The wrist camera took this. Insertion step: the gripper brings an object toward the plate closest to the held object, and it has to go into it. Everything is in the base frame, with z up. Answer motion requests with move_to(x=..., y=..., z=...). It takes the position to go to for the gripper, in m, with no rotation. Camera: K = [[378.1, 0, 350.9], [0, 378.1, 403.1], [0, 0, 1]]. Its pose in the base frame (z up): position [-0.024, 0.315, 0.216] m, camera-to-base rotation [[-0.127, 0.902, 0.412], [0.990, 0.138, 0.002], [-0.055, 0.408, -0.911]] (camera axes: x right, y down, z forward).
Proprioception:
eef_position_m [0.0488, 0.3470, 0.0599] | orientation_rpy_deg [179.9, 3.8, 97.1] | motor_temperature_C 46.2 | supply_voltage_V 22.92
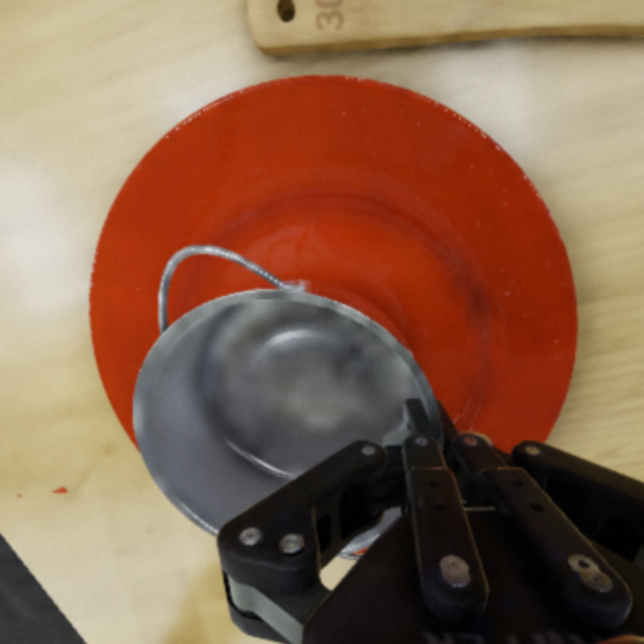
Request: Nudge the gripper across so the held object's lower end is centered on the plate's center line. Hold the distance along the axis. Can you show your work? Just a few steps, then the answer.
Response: Now at [0.0488, 0.3470, 0.0599]
Move by [-0.0069, 0.0082, 0.0000]
x: 0.0488 - 0.0069 = 0.0419
y: 0.3470 + 0.0082 = 0.3552
z: 0.0599 + 0.0000 = 0.0599
Final answer: move_to(x=0.0419, y=0.3552, z=0.0599)
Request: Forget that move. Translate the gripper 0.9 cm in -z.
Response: move_to(x=0.0488, y=0.3470, z=0.0509)
